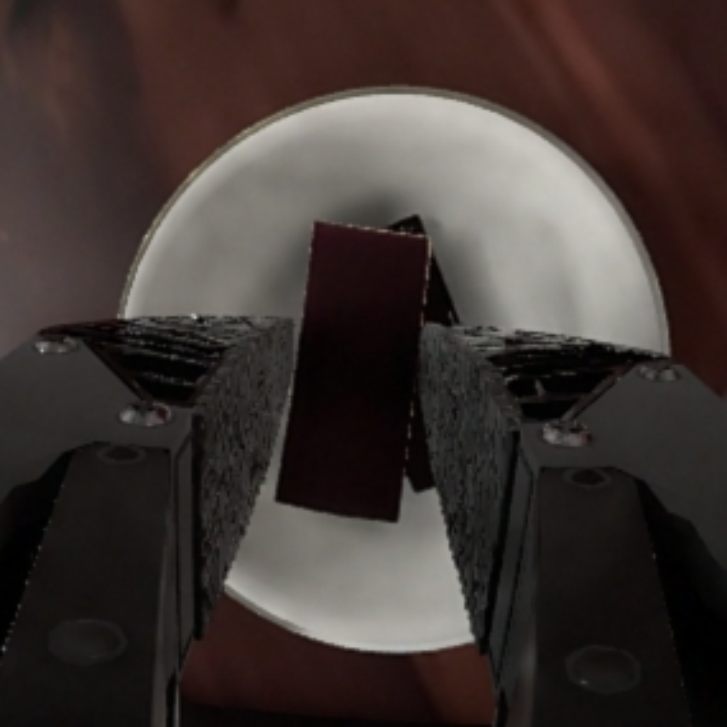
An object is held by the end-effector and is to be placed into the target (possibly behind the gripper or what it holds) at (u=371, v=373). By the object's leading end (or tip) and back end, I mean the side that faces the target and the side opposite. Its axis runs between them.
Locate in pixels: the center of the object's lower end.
(355, 370)

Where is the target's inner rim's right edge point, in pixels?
(647, 369)

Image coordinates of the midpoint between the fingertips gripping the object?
(357, 350)

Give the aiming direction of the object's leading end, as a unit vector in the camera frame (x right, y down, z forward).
[0.08, 0.26, 0.96]

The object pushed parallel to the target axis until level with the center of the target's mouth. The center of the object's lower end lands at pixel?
(366, 368)

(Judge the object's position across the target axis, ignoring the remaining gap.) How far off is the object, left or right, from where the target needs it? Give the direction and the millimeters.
1.0 mm left

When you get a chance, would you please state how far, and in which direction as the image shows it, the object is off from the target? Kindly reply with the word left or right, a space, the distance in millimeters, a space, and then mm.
left 1.0 mm

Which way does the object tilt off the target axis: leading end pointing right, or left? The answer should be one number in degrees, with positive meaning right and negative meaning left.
-14

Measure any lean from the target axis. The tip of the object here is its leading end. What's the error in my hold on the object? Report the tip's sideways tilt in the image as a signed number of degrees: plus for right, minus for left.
-14°

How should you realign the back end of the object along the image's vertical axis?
Tilt it down

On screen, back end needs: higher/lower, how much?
Lower, 7°

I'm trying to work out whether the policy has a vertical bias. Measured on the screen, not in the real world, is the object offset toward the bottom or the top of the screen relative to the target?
Top

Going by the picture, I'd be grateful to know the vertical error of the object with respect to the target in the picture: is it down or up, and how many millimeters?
Up, 1.0 mm
